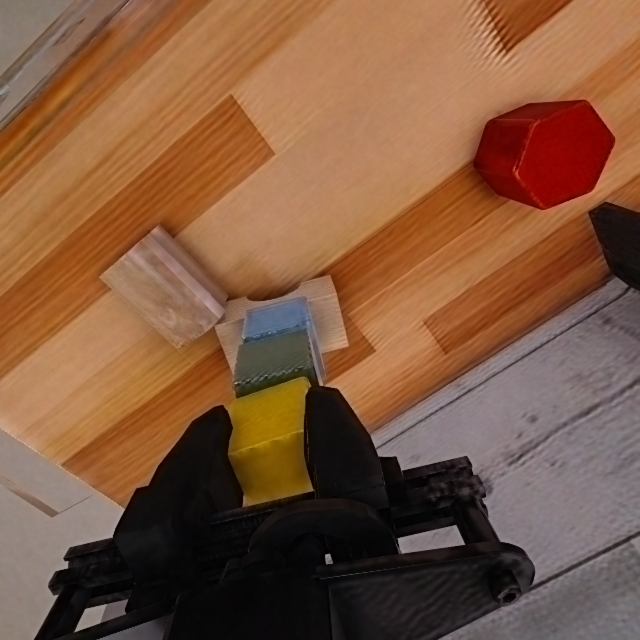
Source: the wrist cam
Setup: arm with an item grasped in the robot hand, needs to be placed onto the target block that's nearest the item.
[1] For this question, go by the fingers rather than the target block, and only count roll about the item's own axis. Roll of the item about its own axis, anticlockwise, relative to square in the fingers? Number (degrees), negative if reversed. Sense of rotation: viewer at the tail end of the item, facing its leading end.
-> 6
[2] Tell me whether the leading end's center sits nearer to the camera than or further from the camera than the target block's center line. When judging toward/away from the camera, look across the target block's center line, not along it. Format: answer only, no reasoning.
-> further
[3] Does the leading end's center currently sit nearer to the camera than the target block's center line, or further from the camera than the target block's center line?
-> further
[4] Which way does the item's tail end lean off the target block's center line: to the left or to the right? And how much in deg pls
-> left, 1°
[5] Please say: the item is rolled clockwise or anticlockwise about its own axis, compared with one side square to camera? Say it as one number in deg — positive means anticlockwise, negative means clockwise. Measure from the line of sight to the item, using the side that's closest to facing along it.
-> 22
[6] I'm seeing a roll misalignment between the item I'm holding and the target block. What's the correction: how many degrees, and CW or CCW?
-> 6° CW
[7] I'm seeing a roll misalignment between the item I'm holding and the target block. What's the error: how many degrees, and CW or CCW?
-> 6° CCW
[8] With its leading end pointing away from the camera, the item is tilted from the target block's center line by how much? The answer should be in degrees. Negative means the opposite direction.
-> 1
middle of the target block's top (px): (283, 407)
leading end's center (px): (283, 418)
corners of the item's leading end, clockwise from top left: (230, 399), (306, 373), (333, 435), (262, 458)
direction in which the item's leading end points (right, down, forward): [-0.07, -0.42, 0.91]
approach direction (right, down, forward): [-0.10, -0.43, 0.90]
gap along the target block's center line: 1 mm
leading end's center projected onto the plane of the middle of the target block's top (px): (283, 416)
